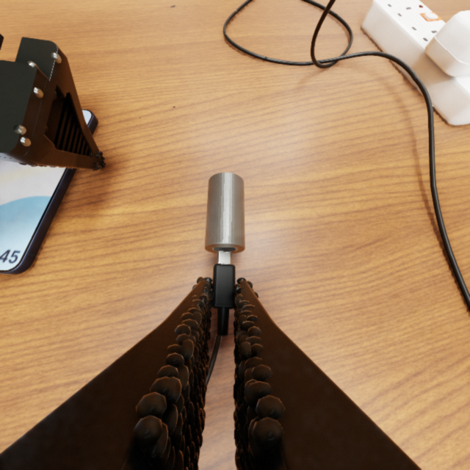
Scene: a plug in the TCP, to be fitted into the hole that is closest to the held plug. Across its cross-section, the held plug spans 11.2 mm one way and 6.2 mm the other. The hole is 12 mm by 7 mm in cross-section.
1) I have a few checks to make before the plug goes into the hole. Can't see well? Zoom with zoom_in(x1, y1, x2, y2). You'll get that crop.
zoom_in(180, 220, 310, 350)
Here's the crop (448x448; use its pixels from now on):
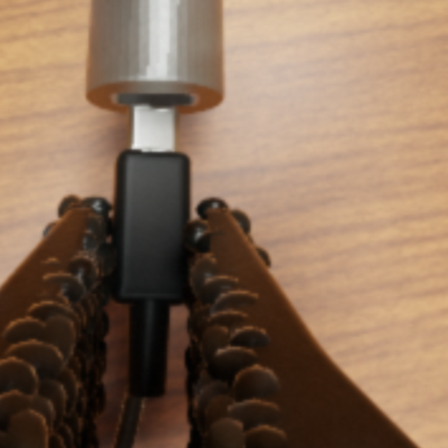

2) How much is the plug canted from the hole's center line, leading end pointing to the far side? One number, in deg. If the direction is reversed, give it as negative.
5

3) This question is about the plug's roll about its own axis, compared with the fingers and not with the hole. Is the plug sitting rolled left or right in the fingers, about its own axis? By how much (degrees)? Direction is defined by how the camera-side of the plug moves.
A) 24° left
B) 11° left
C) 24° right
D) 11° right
D

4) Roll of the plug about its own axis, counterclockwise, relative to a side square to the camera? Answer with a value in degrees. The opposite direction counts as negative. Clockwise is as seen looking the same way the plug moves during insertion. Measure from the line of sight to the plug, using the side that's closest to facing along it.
-10

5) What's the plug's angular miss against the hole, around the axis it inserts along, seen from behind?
12 degrees clockwise
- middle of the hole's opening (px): (155, 99)
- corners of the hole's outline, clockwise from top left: (113, 93), (194, 93), (193, 105), (117, 105)
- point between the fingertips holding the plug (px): (150, 248)
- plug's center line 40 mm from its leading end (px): (146, 396)
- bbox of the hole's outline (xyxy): [113, 93, 194, 105]
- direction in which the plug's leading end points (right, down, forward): [0.00, -0.91, 0.41]
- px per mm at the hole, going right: 6.5
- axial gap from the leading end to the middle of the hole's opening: 0.0006 m
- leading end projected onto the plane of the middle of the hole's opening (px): (154, 102)
